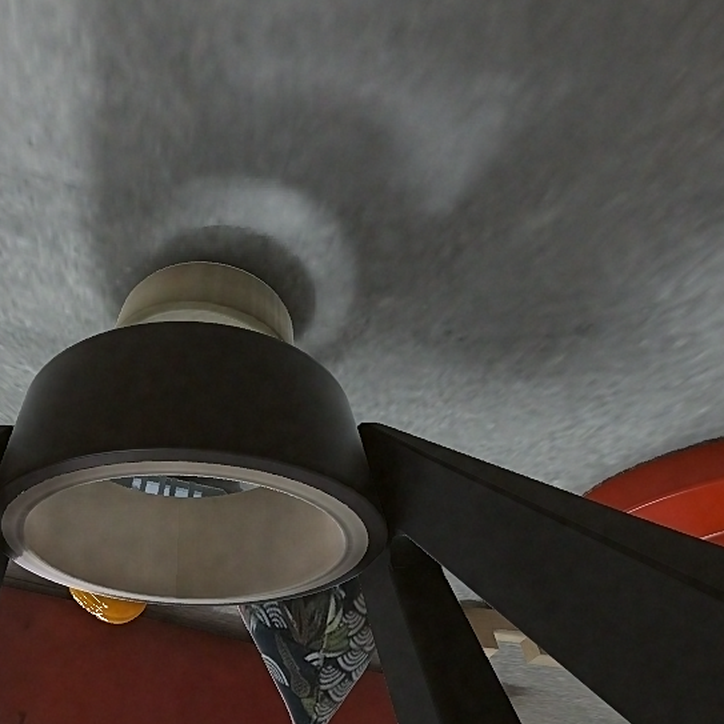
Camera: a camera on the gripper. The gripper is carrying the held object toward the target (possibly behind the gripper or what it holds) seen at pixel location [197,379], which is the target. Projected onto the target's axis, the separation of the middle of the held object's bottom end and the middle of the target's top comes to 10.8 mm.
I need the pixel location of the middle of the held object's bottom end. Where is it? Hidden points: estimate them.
(184, 438)

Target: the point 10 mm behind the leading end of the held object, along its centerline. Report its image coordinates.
(182, 500)

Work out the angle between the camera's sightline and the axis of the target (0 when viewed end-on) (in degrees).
47.5

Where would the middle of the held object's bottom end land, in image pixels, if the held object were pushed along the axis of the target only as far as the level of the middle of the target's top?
(192, 386)

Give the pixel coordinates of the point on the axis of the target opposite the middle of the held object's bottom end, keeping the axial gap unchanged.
(190, 431)

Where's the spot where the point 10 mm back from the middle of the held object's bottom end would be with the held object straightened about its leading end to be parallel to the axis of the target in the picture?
(175, 498)

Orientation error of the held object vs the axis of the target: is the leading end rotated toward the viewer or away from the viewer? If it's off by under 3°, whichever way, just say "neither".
neither

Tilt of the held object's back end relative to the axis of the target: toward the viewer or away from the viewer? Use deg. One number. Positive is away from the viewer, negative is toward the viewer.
1.5

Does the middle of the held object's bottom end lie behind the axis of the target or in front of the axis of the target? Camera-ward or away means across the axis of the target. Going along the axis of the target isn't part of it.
Behind

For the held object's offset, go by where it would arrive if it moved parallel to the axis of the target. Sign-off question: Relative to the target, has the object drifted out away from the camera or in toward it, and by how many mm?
Out away from the camera, 1.8 mm

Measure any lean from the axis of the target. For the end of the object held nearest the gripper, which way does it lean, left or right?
right

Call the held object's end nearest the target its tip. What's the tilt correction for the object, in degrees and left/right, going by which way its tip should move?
6.0° right
